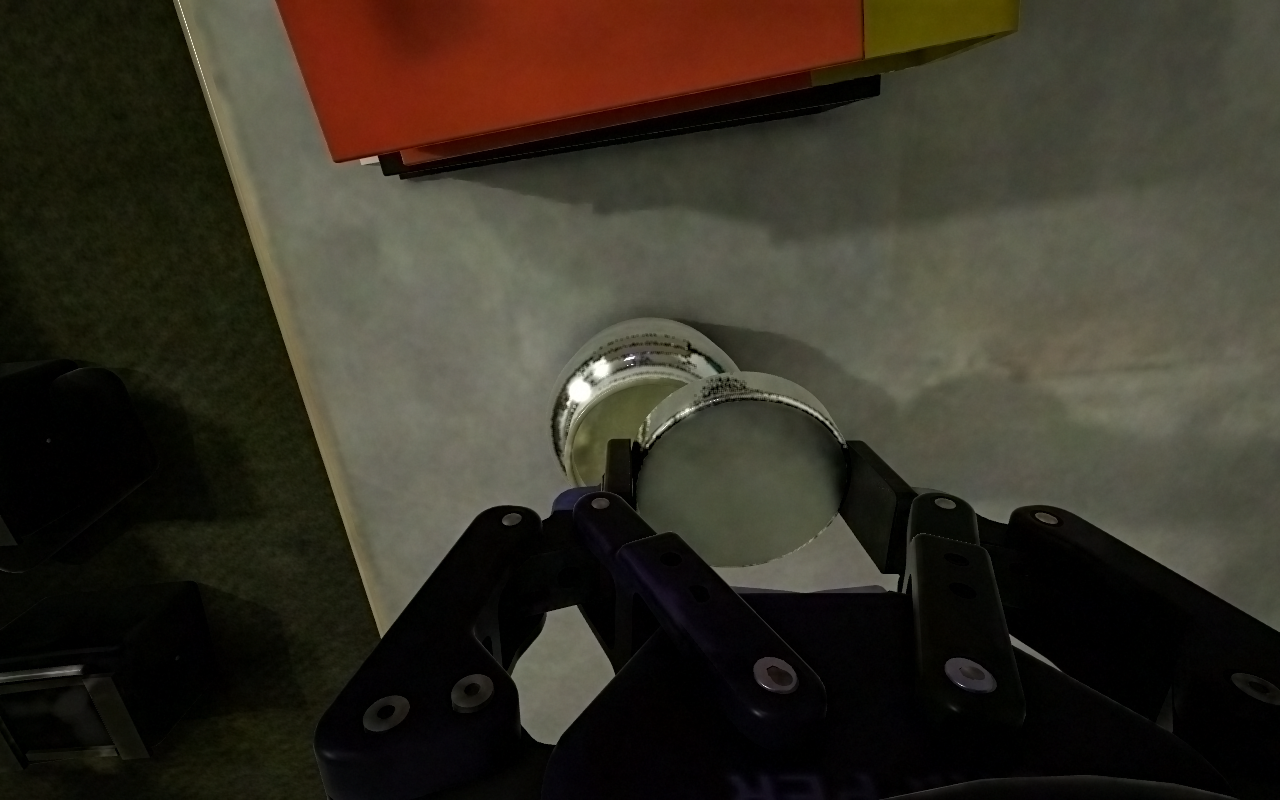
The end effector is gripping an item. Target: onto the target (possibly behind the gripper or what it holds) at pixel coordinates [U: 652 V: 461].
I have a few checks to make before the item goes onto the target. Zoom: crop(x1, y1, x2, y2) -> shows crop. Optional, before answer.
crop(390, 120, 960, 690)
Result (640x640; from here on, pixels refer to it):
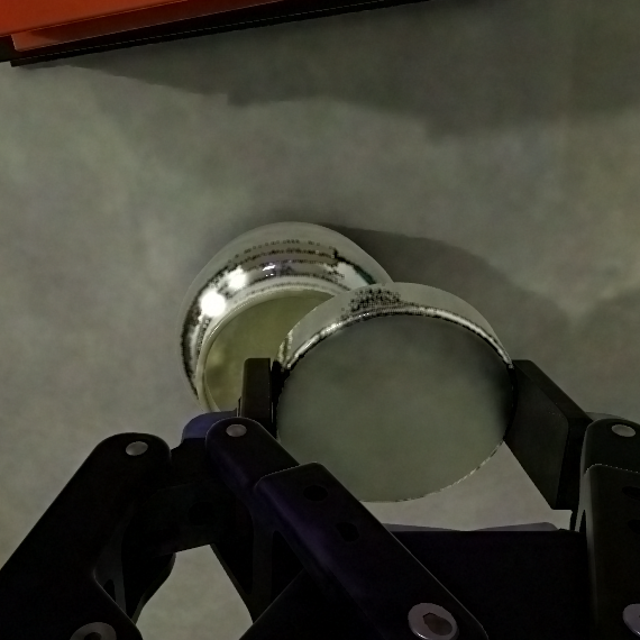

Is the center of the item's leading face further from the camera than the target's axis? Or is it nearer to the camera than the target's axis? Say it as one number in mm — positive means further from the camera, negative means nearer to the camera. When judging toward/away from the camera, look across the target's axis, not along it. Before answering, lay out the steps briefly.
Leading end at (385,385), target at (295,383)
Gap along the axis ≈ 19.6 mm
Pushed straight on, it lands at (374,353)
Its miss has a component of 14.2 px nearer to the camera
Scale that way ≈ 2.91 px/mm
Offset = 14.2 / 2.91 = 4.9 mm
Final answer: -4.9

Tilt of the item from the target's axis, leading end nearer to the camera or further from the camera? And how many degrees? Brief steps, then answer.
If it were straight, the item would be seen about 31° from end-on
It's seen about 38° from end-on
Its back end leans 38 - 31 = 7° further from the camera, so its leading end points nearer to the camera
Final answer: 7° nearer

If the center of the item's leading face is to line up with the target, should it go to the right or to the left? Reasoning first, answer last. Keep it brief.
Leading end at (385,385), target at (295,383)
Gap along the axis ≈ 19.6 mm
Pushed straight on, it lands at (374,353)
Its miss has a component of 83.7 px to the right
Scale that way ≈ 3.29 px/mm
Offset = 83.7 / 3.29 = 25.4 mm
Final answer: Left
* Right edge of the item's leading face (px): (502,364)
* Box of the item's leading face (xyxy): [270, 282, 502, 471]
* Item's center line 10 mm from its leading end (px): (391,408)
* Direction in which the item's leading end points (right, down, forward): [-0.02, -0.50, 0.87]
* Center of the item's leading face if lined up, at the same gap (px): (297,417)
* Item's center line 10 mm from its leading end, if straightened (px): (392,404)
